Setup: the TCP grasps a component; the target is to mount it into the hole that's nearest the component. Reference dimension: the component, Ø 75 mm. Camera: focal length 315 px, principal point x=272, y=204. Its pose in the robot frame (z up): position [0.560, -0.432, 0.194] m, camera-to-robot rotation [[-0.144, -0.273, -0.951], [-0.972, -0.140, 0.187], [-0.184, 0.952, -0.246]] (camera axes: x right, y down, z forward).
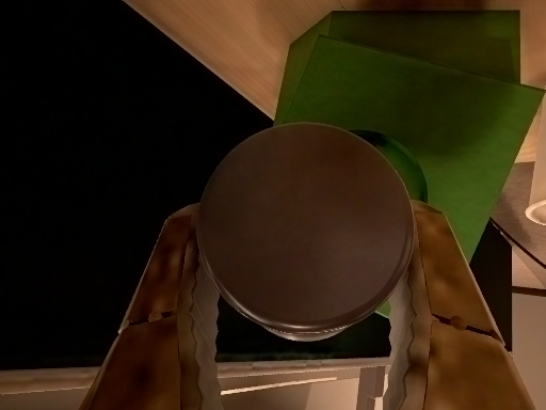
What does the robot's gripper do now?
Tilt the component's back end 10° left and 13° down in the image, pivoting on its leading end. Move the component 26 mm right and 37 mm up in the image. Then guide it straight in.

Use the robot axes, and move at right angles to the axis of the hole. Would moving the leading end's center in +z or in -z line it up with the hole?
-z

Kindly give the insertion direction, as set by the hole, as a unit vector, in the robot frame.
[-0.97, -0.10, -0.23]

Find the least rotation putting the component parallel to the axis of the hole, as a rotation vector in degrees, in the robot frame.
[-1, -14, 8]

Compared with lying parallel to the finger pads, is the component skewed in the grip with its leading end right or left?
Left

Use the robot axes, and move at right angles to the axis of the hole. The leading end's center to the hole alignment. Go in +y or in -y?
-y

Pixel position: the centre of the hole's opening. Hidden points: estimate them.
x=353, y=196

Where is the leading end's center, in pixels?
x=302, y=264

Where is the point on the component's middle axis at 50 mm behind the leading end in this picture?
x=302, y=251

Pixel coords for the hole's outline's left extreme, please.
x=287, y=197

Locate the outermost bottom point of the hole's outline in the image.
x=354, y=264

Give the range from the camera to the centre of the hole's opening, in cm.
18.3 cm

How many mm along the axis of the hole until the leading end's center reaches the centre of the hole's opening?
Hard to tell from nearly end-on: probably 7 to 26 mm. A side view would settle it.

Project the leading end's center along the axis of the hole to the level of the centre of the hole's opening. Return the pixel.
x=307, y=261
